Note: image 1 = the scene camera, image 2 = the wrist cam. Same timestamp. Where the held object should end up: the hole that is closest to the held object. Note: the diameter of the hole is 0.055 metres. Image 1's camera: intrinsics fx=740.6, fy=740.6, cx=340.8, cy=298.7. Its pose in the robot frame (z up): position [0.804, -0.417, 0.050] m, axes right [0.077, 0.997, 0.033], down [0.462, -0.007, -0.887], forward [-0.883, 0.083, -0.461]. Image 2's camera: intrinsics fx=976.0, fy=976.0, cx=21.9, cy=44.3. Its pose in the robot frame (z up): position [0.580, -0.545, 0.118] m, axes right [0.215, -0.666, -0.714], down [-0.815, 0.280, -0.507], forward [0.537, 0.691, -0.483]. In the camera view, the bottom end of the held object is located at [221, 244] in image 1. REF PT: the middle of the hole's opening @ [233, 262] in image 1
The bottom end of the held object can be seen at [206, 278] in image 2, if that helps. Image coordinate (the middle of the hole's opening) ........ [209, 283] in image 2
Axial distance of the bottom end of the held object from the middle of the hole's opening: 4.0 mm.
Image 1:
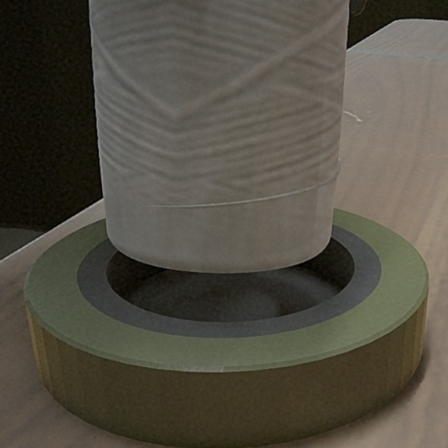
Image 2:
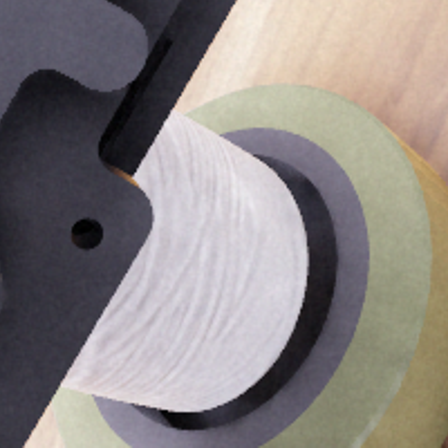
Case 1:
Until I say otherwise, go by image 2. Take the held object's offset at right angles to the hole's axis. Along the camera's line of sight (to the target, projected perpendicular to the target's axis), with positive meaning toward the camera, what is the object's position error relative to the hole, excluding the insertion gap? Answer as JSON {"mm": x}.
{"mm": 3}

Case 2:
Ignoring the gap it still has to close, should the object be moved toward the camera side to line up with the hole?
No

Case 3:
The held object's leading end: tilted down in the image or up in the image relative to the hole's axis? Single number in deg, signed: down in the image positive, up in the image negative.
-7

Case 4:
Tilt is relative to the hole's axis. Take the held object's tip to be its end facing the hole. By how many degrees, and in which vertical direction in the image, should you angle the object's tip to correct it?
7° down

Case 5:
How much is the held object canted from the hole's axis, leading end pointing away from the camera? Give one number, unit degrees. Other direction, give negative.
+2

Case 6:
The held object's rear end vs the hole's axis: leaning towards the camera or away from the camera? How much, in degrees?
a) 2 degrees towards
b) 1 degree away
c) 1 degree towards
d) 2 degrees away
a

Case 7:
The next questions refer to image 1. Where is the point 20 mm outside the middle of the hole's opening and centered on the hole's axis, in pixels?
[229, 177]

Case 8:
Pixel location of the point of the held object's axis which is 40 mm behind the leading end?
[221, 57]

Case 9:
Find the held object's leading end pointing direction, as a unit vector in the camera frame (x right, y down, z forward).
[-0.06, 0.94, 0.34]

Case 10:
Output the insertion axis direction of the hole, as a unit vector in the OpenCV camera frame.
[-0.03, 0.89, 0.46]

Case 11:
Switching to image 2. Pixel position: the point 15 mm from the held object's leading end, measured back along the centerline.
[151, 257]

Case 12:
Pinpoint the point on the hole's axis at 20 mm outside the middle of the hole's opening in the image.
[141, 240]

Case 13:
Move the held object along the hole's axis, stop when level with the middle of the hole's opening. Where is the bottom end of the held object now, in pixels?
[219, 287]

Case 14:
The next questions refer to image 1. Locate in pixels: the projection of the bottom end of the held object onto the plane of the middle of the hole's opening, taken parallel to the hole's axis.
[222, 260]

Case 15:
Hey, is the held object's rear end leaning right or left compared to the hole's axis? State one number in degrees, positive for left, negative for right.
-2
